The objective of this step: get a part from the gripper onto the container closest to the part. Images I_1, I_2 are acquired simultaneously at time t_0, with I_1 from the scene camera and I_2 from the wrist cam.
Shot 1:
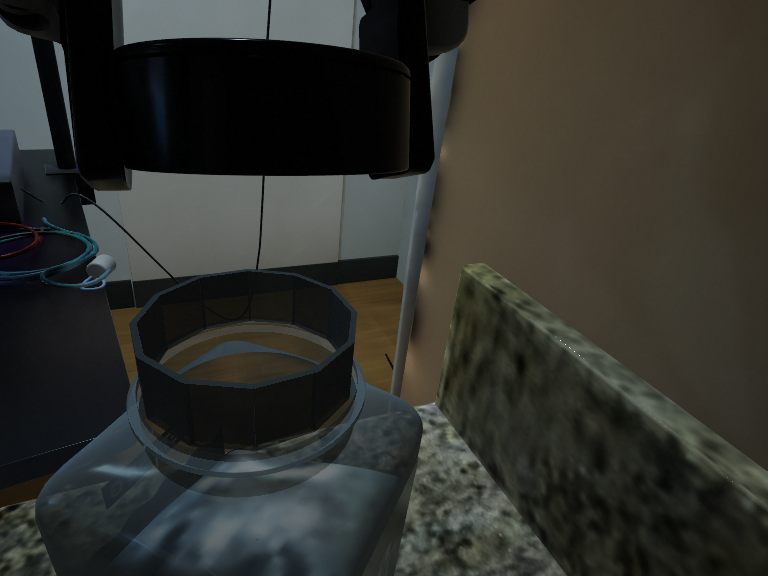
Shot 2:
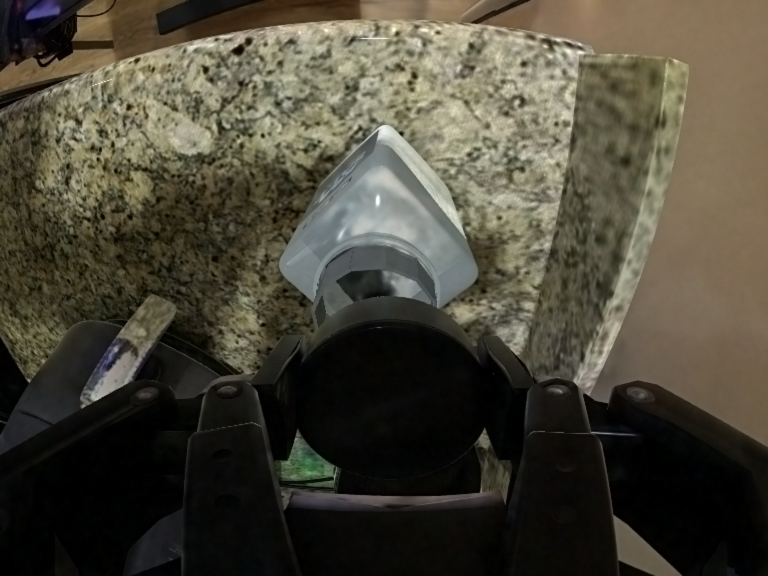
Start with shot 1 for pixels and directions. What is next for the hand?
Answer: Tilt the part's back end 2.2° right and 12.1° closer to the camera, pivoting on its leading end. Shift the part 5.6 mm left and 4.8 mm closer to the camera. Then push it straight on.
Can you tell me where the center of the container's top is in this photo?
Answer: (250, 317)
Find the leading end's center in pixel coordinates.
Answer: (274, 167)
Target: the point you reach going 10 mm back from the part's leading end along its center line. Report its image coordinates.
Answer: (272, 115)
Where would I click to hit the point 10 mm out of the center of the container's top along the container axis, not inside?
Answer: (249, 278)
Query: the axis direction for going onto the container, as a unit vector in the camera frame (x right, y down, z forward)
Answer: [-0.10, 0.88, 0.47]
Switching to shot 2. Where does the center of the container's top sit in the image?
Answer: (375, 321)
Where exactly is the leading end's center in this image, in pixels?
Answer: (391, 377)
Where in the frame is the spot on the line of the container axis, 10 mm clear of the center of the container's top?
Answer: (373, 337)
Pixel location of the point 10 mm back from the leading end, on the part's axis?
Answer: (391, 396)
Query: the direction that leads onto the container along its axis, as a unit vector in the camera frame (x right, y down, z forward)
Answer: [0.02, -0.54, 0.84]
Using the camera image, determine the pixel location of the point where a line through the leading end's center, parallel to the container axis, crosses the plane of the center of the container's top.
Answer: (391, 313)
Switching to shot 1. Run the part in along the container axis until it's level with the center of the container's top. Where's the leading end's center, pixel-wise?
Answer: (275, 306)
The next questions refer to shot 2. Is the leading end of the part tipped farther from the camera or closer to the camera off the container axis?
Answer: farther
